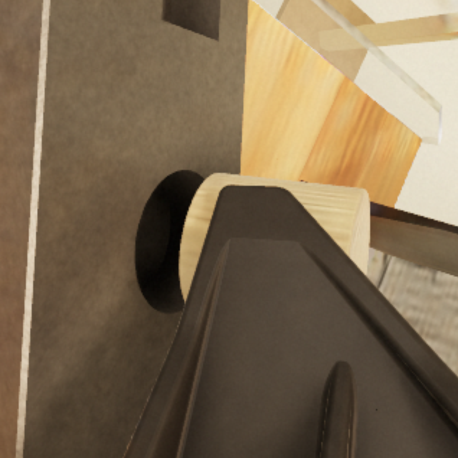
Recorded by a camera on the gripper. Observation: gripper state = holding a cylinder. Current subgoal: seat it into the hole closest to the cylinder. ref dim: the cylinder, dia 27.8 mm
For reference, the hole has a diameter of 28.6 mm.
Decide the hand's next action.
Swing the cylinder's back end 10.3° to the near side, pivoting on its leading end. Shift the cylinder 0.6 mm toward the bottom of the picture and 1.9 mm to the near side. Then guide it straight in.
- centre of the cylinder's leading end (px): x=209, y=241
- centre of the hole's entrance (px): x=181, y=240
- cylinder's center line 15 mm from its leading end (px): x=281, y=253
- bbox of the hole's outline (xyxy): [134, 169, 219, 313]
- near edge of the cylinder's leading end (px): x=180, y=237
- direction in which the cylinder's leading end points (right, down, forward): [-0.93, -0.08, 0.36]
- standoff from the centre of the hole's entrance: 5.4 mm
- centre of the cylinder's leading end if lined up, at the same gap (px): x=203, y=244
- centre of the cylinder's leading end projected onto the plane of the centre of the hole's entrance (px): x=187, y=238
